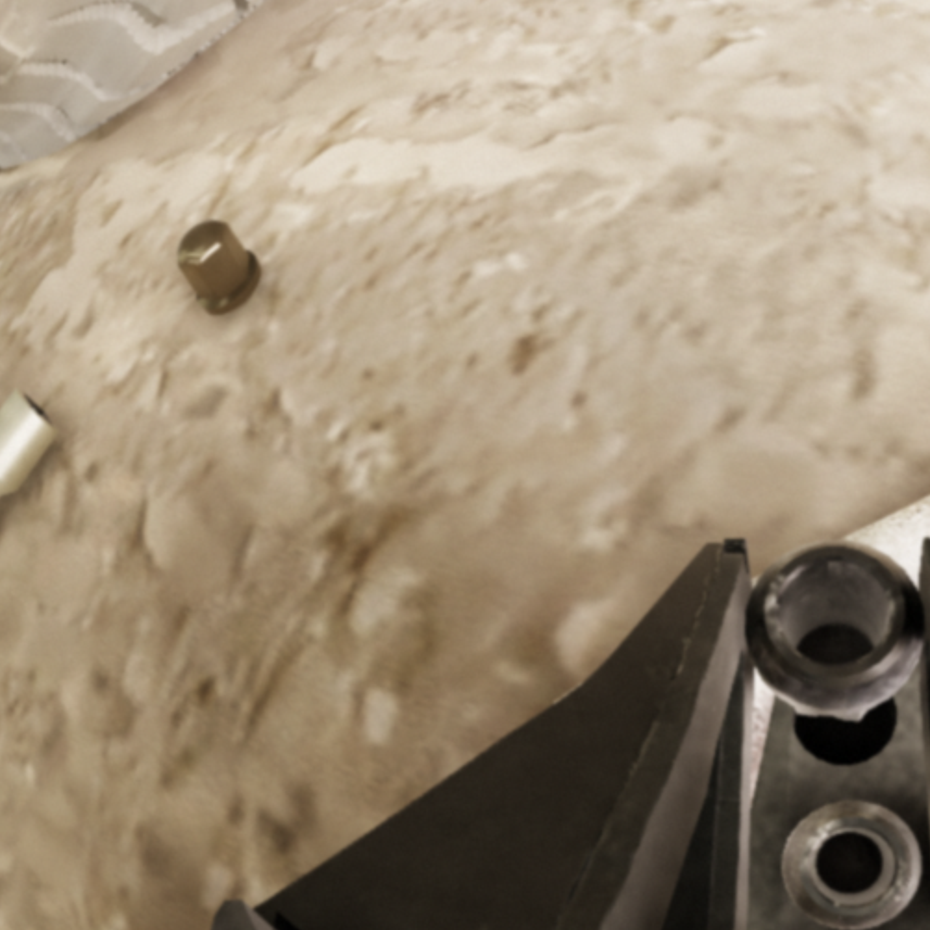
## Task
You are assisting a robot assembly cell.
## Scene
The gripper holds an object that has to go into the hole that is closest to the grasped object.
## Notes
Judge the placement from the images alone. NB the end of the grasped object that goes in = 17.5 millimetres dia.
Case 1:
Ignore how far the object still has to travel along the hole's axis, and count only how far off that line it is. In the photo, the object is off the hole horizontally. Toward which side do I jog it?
The right side
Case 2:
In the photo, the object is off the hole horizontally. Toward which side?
The left side
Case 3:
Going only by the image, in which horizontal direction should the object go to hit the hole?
Rightward
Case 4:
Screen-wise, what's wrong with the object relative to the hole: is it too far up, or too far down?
It's too far up on the screen.
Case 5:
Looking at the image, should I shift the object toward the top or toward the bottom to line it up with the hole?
Shift it toward the bottom of the image.
